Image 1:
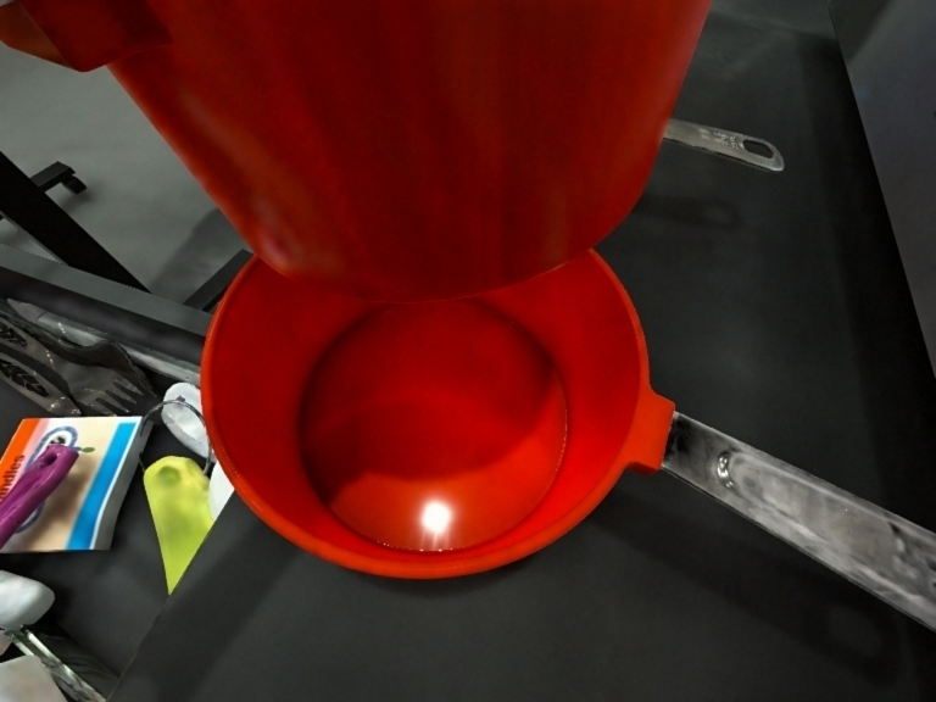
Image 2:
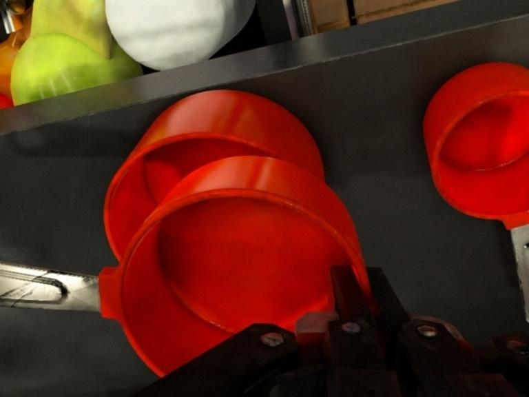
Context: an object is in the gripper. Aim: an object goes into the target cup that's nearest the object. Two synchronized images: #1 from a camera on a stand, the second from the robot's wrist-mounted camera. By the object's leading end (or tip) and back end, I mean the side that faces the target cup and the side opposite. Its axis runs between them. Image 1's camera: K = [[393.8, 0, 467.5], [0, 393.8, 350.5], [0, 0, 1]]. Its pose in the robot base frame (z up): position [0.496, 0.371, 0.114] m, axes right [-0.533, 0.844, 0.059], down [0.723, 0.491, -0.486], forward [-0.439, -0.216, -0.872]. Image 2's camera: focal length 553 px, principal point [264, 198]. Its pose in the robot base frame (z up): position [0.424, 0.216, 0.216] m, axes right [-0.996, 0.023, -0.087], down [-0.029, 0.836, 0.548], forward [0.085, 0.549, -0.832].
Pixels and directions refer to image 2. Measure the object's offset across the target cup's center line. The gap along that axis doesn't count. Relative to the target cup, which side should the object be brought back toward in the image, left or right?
Left
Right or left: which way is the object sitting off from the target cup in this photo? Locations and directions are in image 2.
right
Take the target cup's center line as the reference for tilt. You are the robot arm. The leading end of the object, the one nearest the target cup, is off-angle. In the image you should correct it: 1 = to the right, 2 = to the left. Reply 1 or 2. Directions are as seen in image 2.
2
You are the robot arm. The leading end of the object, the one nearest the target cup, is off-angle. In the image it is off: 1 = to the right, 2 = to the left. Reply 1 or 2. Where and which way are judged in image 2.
1
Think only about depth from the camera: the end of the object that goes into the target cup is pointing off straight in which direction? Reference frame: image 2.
Away from the camera
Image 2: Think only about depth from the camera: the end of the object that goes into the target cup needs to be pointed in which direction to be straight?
Toward the camera
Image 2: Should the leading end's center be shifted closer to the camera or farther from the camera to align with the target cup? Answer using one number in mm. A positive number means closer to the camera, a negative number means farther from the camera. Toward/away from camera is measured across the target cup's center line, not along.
-15
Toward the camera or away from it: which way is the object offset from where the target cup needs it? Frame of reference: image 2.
Toward
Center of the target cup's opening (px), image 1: [434, 328]
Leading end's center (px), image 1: [438, 159]
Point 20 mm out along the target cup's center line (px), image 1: [432, 260]
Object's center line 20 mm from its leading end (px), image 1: [415, 18]
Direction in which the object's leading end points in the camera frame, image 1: [0.10, 0.57, 0.82]
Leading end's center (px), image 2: [254, 252]
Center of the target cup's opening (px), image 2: [215, 235]
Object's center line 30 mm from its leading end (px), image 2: [243, 301]
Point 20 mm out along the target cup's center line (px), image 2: [206, 269]
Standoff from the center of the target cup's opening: 23 mm
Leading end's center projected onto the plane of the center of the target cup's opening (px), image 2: [260, 213]
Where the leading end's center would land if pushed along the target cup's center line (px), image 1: [439, 250]
